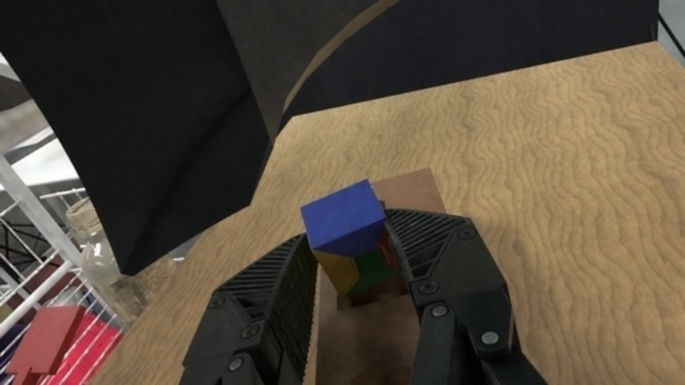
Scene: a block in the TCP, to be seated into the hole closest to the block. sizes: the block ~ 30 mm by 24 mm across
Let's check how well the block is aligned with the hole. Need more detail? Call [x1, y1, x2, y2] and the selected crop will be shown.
[290, 170, 470, 350]
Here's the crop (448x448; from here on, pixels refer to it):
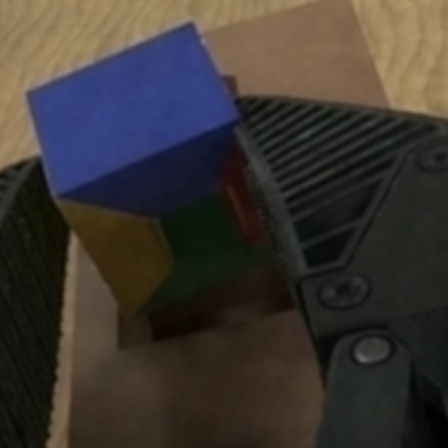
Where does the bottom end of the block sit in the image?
x=188, y=235
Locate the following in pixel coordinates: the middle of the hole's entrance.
x=203, y=275
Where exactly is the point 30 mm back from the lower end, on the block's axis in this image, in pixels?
x=137, y=128
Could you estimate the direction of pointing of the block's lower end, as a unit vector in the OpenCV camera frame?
[0.31, 0.68, 0.67]
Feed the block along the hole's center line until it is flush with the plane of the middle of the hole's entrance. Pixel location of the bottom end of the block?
x=197, y=259
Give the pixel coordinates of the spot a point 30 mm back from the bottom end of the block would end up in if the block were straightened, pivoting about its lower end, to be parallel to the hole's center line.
x=137, y=100
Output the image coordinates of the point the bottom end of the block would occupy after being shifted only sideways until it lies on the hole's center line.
x=194, y=251
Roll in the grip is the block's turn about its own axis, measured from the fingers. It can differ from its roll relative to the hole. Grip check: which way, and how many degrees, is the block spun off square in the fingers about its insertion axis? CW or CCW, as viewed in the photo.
CCW 9°
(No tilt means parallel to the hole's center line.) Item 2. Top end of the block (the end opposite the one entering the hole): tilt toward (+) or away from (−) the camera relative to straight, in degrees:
12°
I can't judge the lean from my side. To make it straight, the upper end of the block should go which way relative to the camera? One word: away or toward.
away
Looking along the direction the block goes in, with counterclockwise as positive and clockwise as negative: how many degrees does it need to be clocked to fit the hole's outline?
-11°
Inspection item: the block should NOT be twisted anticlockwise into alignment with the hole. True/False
True
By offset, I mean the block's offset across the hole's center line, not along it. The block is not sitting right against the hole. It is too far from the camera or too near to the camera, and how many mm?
Too far from the camera, by 5 mm.
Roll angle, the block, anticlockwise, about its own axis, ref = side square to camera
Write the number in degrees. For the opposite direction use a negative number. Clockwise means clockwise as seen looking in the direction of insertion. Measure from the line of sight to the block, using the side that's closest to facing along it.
-3
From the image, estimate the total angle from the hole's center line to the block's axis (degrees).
13°
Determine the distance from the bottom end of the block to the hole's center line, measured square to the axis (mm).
5 mm
